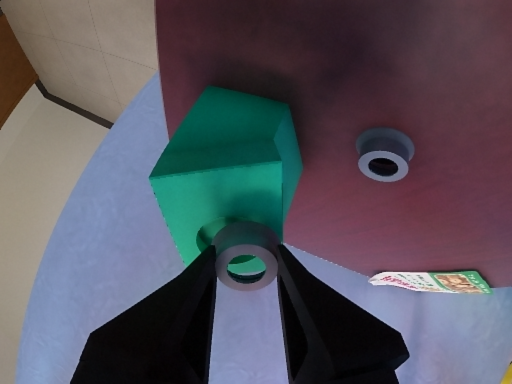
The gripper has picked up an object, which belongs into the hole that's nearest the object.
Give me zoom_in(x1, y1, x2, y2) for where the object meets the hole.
zoom_in(180, 160, 340, 320)
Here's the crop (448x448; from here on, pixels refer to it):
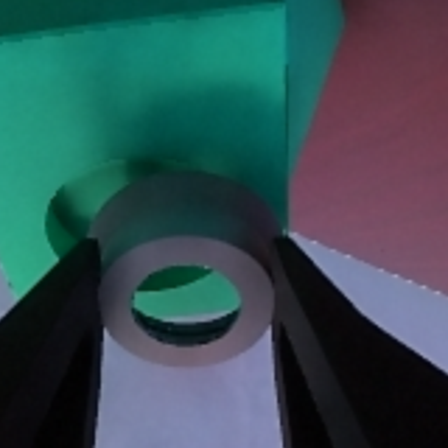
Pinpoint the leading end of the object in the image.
(186,255)
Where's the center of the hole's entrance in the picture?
(143,231)
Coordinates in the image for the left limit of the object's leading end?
(86,255)
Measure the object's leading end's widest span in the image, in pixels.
199 px
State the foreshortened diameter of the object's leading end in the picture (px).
158 px
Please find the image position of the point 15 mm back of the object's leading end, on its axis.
(186,307)
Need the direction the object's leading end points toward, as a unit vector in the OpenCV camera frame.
[-0.03, -0.38, 0.92]
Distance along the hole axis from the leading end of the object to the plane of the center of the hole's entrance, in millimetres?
6.3 mm
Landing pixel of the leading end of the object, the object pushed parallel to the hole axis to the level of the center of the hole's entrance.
(184,231)
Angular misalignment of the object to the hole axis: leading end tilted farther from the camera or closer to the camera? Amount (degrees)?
Farther, 12 degrees
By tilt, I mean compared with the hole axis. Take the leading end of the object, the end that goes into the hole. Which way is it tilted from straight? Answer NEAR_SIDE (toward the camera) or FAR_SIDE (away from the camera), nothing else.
FAR_SIDE
